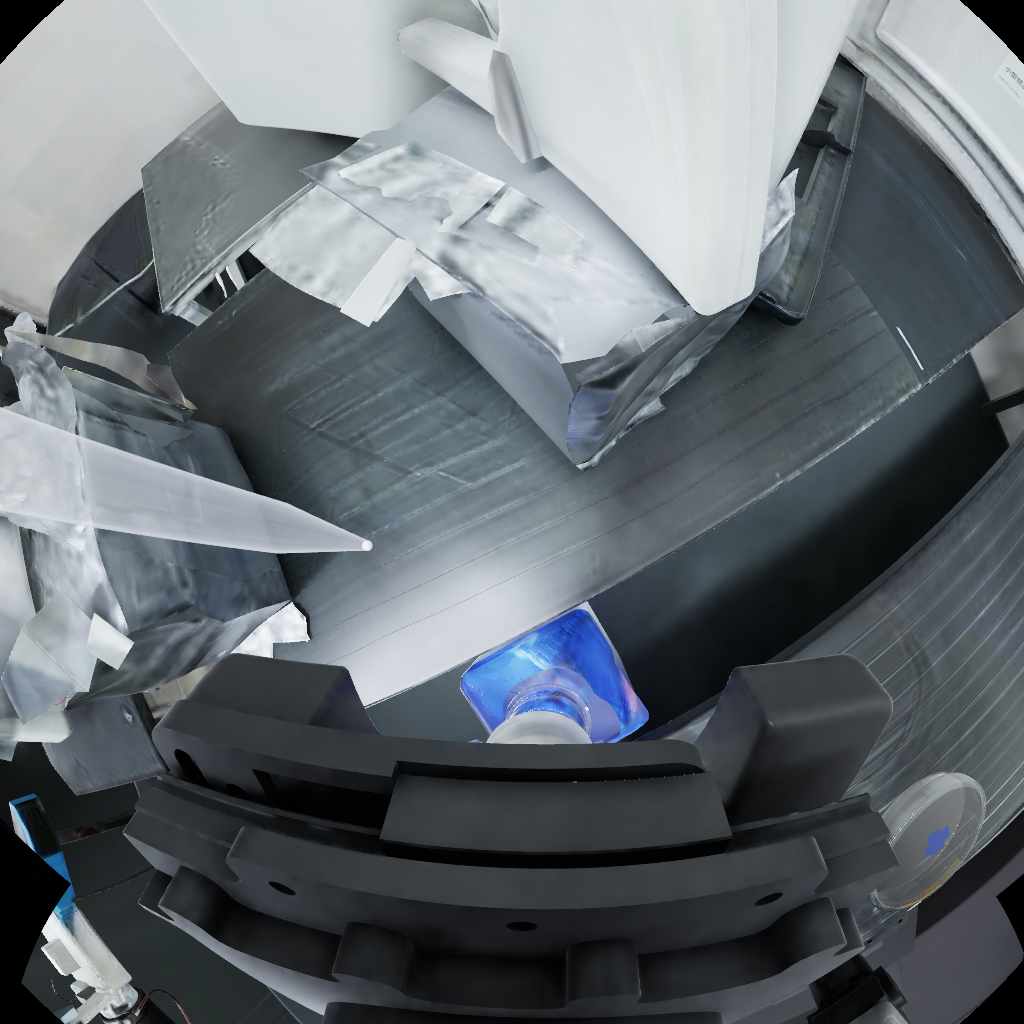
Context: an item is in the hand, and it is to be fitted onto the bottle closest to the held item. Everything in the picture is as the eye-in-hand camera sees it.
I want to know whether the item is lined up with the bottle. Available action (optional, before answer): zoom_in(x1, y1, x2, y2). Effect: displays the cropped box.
zoom_in(450, 640, 620, 810)
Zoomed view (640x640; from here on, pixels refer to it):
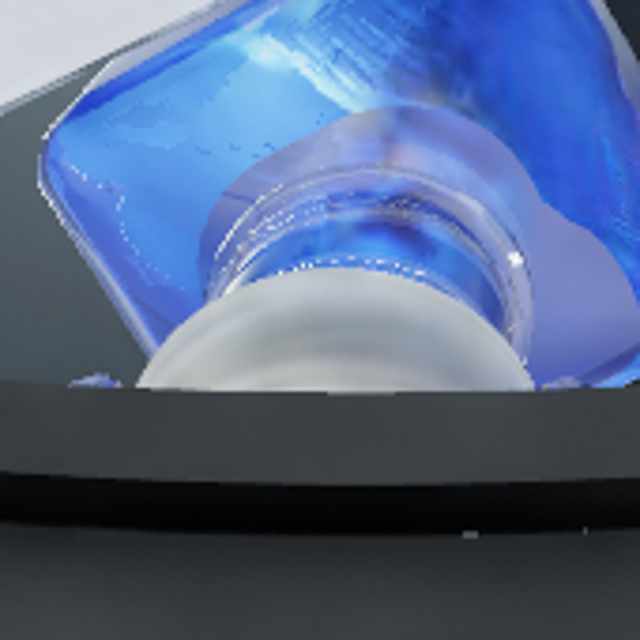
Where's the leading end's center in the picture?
(334, 457)
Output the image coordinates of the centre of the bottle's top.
(345, 397)
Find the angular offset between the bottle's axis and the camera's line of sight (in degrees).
24
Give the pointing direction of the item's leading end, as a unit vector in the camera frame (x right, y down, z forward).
[0.06, 0.09, 0.99]
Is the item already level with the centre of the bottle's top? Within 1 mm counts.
no
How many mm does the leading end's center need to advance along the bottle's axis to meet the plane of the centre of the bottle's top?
14 mm
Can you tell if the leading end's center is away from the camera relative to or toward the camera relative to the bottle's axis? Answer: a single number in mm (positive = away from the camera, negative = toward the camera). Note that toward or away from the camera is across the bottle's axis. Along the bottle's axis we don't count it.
0
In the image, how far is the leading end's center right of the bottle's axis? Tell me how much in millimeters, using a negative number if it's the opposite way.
0
